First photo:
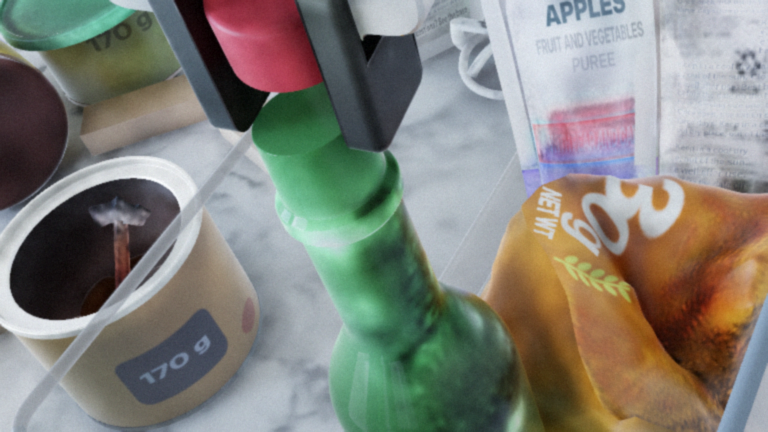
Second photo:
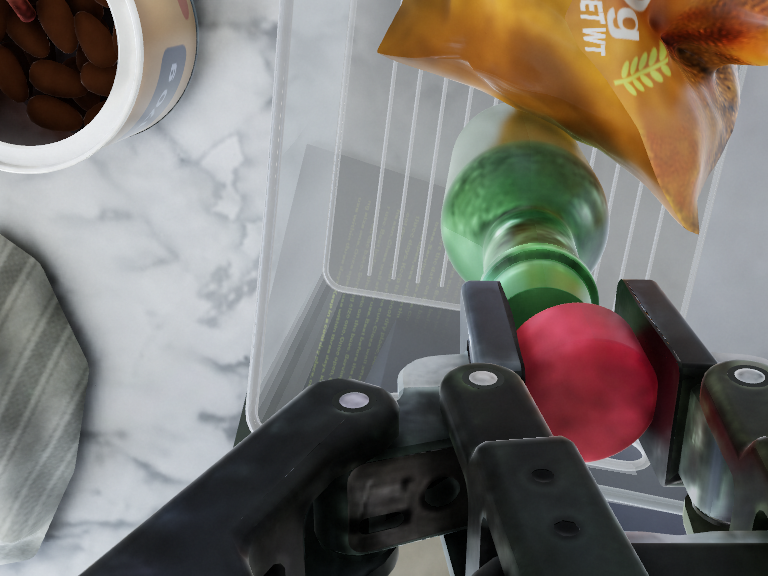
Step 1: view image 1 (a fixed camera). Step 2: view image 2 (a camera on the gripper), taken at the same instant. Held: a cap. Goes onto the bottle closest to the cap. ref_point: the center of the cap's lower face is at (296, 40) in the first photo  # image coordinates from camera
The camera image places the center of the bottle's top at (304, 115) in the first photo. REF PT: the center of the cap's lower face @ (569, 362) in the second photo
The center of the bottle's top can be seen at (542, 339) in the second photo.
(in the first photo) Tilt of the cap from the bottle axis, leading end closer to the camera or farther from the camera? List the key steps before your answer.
If it were straight, the cap would be seen about 58° from end-on
It's seen about 47° from end-on
Its back end leans 58 - 47 = 11° closer to the camera, so its leading end points farther from the camera
=> Farther
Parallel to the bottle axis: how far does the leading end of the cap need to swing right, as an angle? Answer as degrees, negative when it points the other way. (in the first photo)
+1
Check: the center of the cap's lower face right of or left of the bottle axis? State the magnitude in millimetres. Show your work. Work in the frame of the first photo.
Leading end at (296, 40), bottle at (304, 115)
Gap along the axis ≈ 15.9 mm
Pushed straight on, it lands at (325, 108)
Its miss has a component of 22.3 px right
Scale that way ≈ 5.4 px/mm
Offset = 22.3 / 5.4 = 4.1 mm
=> 4.1 mm right
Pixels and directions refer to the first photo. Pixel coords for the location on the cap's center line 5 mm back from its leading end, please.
(287, 20)
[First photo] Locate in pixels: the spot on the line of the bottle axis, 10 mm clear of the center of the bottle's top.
(285, 74)
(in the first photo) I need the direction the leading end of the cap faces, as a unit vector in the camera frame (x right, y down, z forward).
[0.22, 0.55, 0.80]
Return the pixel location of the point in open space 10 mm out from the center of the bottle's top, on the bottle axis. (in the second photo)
(546, 359)
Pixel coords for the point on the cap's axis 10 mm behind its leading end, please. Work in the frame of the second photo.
(582, 393)
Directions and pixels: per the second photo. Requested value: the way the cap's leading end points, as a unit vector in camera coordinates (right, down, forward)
[-0.02, -0.44, 0.90]
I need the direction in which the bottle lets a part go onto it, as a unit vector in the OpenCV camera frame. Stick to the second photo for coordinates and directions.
[0.10, -0.32, 0.94]
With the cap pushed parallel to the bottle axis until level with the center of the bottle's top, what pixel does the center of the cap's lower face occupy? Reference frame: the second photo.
(562, 329)
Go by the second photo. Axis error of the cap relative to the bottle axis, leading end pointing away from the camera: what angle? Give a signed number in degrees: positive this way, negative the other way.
-9
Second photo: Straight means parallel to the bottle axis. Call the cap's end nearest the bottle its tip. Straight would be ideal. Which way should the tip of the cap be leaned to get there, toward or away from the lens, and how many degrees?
Away from the lens, 9°
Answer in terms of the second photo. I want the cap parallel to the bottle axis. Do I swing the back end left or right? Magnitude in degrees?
5° left
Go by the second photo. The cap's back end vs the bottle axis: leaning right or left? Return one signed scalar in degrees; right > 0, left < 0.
+5
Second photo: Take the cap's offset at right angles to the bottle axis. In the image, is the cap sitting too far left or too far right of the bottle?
Right
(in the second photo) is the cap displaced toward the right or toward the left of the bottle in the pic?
toward the right
